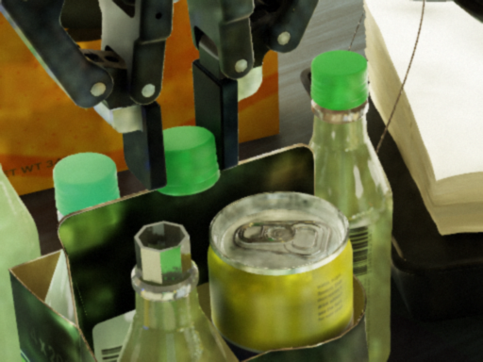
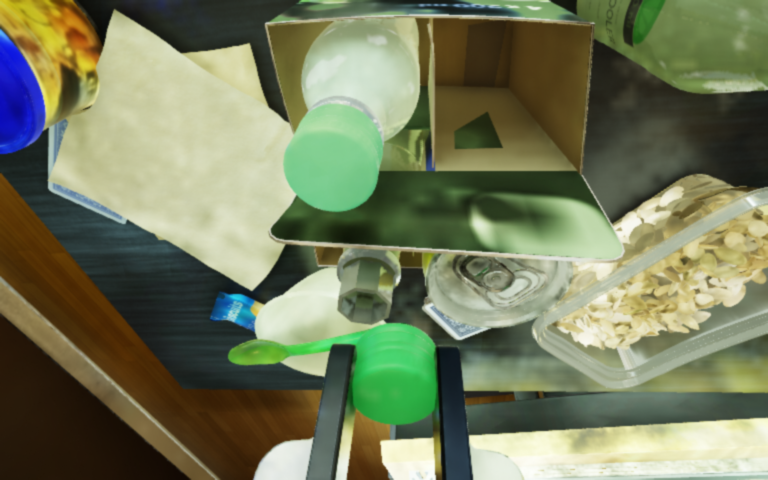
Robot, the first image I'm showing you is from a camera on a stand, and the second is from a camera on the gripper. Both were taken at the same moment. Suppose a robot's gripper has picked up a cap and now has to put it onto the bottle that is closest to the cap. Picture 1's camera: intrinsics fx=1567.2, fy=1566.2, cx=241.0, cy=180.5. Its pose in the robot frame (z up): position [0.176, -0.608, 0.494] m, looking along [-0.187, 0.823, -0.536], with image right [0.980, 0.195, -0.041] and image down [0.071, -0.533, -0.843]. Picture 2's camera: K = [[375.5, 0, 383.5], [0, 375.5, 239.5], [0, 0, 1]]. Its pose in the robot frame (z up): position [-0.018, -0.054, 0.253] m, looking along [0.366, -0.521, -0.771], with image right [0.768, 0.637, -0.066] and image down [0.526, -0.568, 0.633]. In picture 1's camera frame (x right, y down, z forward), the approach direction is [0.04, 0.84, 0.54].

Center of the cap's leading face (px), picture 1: (185, 182)
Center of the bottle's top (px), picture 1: (161, 236)
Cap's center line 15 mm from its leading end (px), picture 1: (180, 145)
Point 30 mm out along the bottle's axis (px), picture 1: (156, 168)
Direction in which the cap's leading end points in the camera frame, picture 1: [0.11, 0.91, 0.41]
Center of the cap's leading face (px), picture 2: (395, 349)
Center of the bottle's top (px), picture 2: (363, 307)
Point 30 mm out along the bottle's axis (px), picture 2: (353, 383)
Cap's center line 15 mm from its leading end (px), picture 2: (394, 389)
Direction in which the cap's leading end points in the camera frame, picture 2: [0.06, -0.50, 0.86]
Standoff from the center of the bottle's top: 19 mm
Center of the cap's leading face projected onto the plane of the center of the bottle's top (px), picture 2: (398, 305)
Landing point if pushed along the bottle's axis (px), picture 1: (188, 224)
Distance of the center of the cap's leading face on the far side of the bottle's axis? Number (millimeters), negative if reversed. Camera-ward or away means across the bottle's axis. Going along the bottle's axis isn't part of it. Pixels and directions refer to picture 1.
7
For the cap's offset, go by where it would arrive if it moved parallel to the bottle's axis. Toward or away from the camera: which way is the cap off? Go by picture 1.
Away from the camera
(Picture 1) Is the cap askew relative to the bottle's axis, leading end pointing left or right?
Right
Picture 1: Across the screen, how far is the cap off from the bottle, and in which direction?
11 mm to the right
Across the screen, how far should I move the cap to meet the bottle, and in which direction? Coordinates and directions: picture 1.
11 mm to the left
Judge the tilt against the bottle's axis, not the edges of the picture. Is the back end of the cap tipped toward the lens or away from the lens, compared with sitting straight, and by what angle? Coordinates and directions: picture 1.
Away from the lens, 8.5°
